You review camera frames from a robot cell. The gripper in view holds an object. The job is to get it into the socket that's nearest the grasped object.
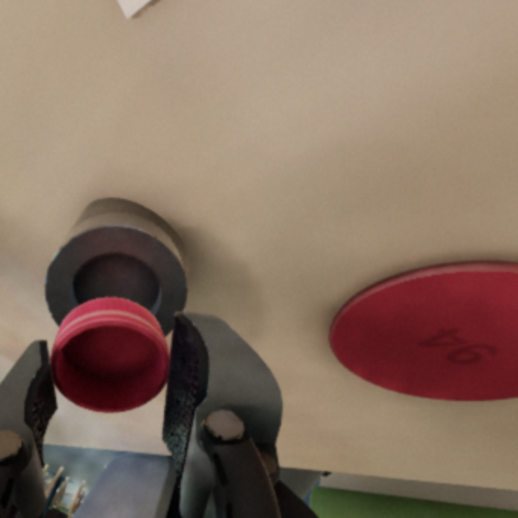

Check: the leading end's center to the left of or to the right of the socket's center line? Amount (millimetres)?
0.5 mm left

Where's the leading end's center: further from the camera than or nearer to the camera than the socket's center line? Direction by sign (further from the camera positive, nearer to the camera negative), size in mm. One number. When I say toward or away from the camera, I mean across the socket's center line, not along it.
0.9

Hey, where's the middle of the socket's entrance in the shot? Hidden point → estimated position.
(115, 296)

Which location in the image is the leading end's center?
(109, 340)

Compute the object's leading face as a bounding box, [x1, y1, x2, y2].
[58, 295, 161, 379]

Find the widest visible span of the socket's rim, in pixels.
91

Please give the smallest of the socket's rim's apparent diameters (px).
82

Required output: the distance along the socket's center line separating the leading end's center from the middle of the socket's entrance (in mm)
36.5

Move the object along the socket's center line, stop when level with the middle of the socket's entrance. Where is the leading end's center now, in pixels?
(113, 297)

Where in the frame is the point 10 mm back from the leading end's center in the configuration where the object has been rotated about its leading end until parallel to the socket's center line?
(108, 356)
